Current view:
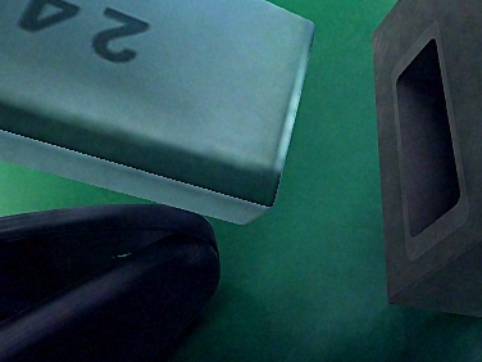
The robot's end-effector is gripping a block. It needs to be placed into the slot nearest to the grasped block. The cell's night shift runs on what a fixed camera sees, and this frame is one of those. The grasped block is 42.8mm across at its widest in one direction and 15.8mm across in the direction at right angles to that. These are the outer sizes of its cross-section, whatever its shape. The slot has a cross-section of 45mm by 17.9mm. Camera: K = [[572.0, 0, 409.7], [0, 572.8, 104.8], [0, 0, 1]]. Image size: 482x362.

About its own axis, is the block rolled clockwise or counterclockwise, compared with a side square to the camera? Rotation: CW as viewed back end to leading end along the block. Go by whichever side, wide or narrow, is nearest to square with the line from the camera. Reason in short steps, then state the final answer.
Across its leading end, its midline runs from (261, 220) to (305, 38)
Square to the camera, that would run from (247, 219) to (321, 26)
So it's rolled about 27° counterclockwise
Answer: counterclockwise

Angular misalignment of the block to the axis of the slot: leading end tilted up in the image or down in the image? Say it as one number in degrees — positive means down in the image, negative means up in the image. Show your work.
Leading end at (285, 121)
30 mm back along its center line: (134, 66)
If it were straight, that would be at (131, 76)
The difference has a component of 10.3 px up in the image
At about 5.46 px/mm, that's 10.3 / 5.46 = 1.9 mm
Its back end leans asin(1.9 / 30) = 4° that way, so its leading end points down in the image
Answer: 4

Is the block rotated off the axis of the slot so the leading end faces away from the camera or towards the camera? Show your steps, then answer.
If it were straight, the block would be seen about 74° from end-on
It's seen about 75° from end-on
Its back end leans 75 - 74 = 1° away from the camera, so its leading end points towards the camera
Answer: towards

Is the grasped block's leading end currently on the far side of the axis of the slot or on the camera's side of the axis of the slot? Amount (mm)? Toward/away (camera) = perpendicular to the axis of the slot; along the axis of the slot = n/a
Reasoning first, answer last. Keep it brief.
Leading end at (285, 121), slot at (423, 130)
Gap along the axis ≈ 29.1 mm
Pushed straight in, it lands at (403, 155)
Its miss has a component of 11.6 px away from the camera
Scale that way ≈ 2.14 px/mm
Offset = 11.6 / 2.14 = 5.4 mm
Answer: far side, 5.4 mm

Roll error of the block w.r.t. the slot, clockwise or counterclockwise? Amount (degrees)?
clockwise, 14 degrees

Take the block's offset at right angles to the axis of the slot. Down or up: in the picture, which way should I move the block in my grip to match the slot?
up
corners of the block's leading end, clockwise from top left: (320, 21), (276, 211), (247, 228), (292, 53)
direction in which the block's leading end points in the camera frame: [0.83, 0.35, 0.43]
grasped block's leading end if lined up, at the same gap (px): (302, 92)
